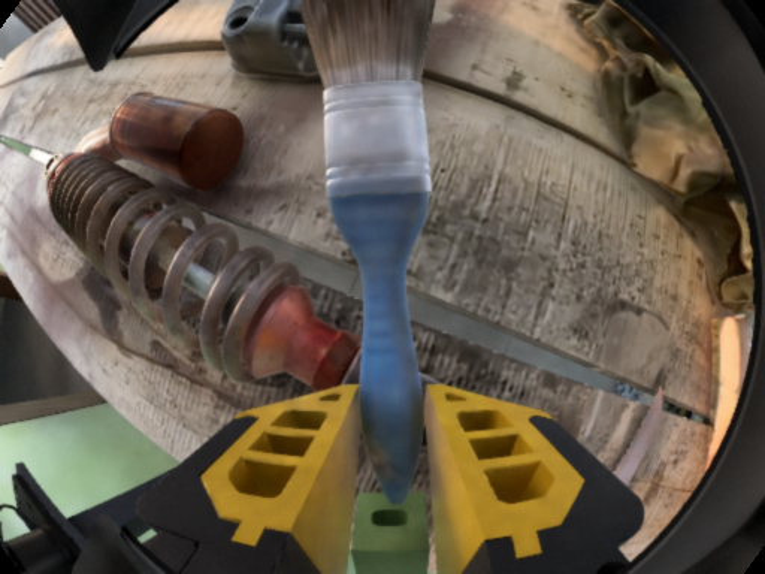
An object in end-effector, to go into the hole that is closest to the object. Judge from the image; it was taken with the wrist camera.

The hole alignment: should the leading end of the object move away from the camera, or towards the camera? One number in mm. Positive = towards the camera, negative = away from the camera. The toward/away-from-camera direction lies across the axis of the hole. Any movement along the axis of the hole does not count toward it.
1.3

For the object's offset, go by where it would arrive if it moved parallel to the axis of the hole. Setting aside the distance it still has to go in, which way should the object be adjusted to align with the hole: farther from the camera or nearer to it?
Nearer

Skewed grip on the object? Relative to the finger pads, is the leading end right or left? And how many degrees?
2.1° right

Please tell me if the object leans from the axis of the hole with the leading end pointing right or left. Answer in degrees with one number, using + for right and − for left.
1.0

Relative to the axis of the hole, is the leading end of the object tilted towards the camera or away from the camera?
towards

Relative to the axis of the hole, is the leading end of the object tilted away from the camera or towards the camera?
towards

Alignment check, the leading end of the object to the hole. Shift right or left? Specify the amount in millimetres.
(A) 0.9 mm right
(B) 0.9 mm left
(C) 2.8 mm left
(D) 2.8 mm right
C

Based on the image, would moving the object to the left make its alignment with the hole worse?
No
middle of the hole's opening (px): (389, 517)
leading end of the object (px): (396, 503)
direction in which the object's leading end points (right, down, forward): [0.06, 0.99, 0.13]
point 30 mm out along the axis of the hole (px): (386, 463)
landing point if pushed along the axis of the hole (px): (397, 514)
